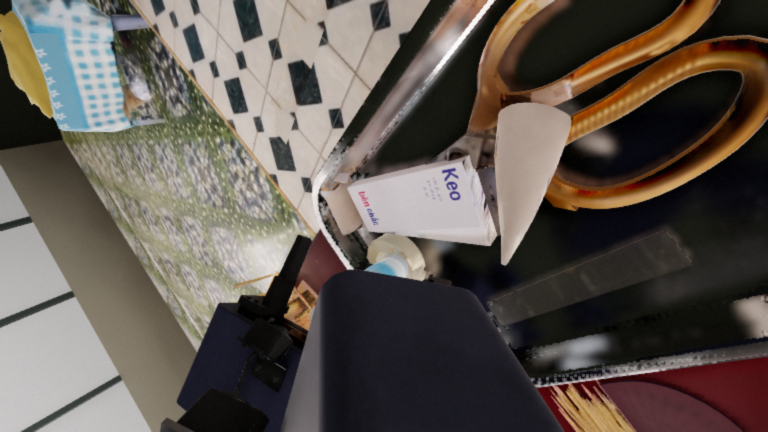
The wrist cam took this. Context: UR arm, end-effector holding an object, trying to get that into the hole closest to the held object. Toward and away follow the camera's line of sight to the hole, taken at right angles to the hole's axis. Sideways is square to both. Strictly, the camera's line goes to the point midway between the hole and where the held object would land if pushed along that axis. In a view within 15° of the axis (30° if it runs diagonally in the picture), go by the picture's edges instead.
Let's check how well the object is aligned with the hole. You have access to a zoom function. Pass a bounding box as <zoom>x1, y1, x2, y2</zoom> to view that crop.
<zoom>330, 190, 450, 310</zoom>
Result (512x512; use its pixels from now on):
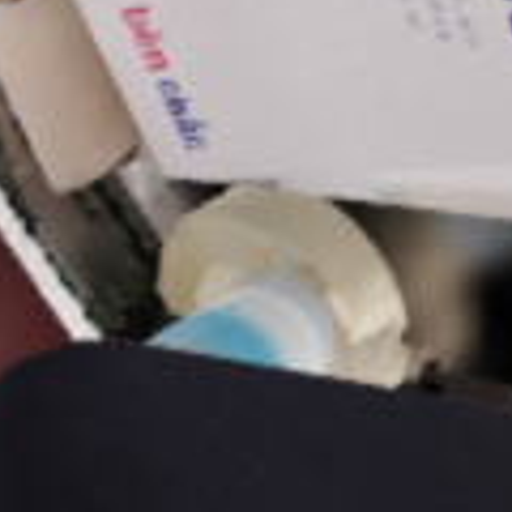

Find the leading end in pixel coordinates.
(277, 335)

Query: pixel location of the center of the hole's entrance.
(251, 332)

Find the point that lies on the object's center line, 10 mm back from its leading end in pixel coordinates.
(250, 354)

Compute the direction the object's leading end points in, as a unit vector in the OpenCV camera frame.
[0.46, -0.18, 0.87]

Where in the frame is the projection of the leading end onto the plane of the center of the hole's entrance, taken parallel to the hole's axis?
(311, 310)

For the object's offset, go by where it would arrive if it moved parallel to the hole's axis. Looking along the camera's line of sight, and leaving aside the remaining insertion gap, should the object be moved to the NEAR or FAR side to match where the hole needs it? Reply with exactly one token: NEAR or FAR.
FAR

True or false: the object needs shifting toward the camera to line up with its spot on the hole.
False

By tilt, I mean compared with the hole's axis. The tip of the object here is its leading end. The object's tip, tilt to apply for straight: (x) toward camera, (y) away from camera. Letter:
x

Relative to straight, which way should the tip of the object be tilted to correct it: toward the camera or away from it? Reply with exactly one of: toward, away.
toward

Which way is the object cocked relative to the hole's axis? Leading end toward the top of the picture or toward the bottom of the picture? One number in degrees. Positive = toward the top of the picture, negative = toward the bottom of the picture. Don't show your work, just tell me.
-1
